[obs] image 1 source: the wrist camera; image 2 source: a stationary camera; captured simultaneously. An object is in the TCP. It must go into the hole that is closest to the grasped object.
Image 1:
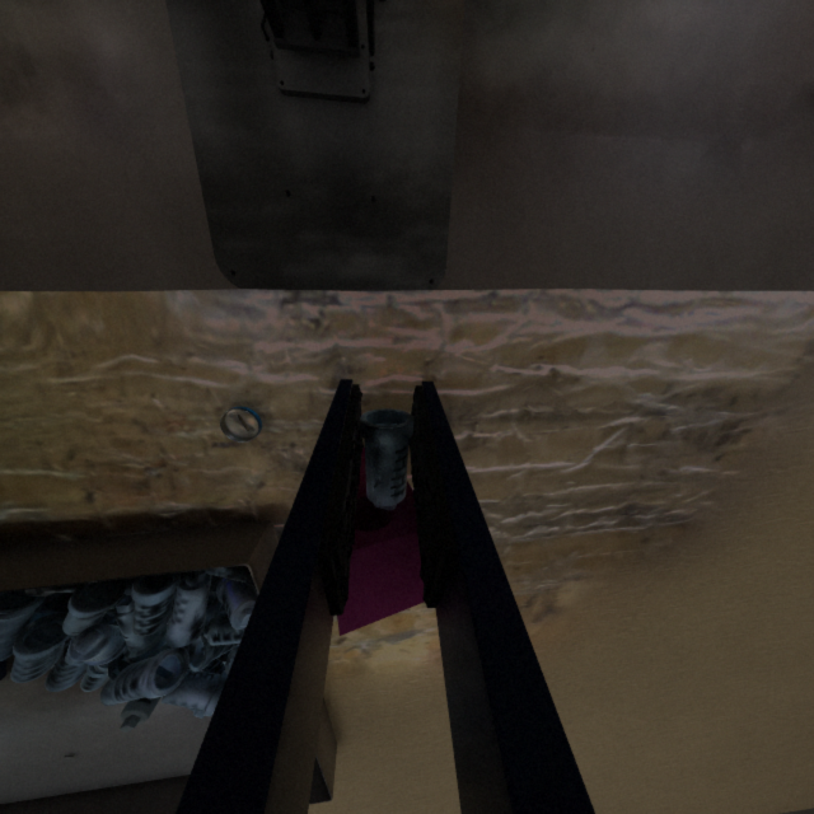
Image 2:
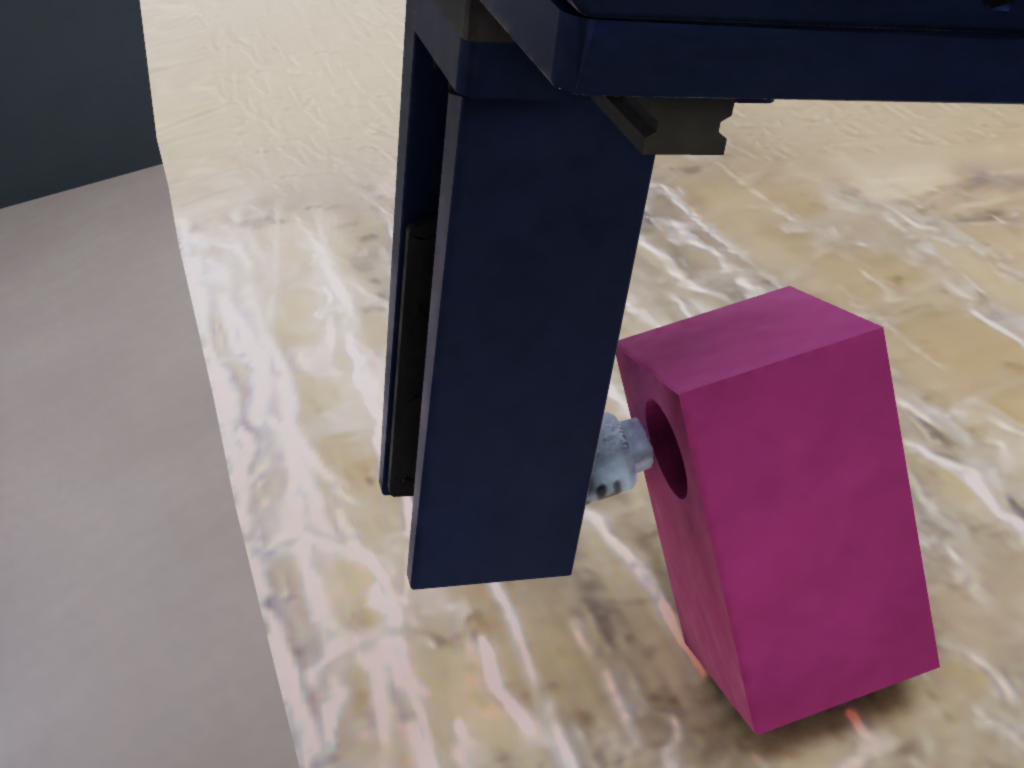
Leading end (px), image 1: [386, 504]
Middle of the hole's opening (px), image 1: [370, 511]
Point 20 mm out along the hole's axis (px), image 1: [368, 462]
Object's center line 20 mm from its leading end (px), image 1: [386, 454]
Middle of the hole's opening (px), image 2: [665, 449]
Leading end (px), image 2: [645, 441]
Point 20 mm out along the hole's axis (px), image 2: [552, 487]
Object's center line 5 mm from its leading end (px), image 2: [618, 450]
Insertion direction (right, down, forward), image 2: [0.94, -0.30, 0.14]
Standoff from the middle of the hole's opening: 1.5 mm
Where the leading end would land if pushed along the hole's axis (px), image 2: [654, 438]
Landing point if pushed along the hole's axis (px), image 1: [386, 507]

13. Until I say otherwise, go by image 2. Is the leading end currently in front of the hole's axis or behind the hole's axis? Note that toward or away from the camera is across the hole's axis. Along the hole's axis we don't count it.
Behind
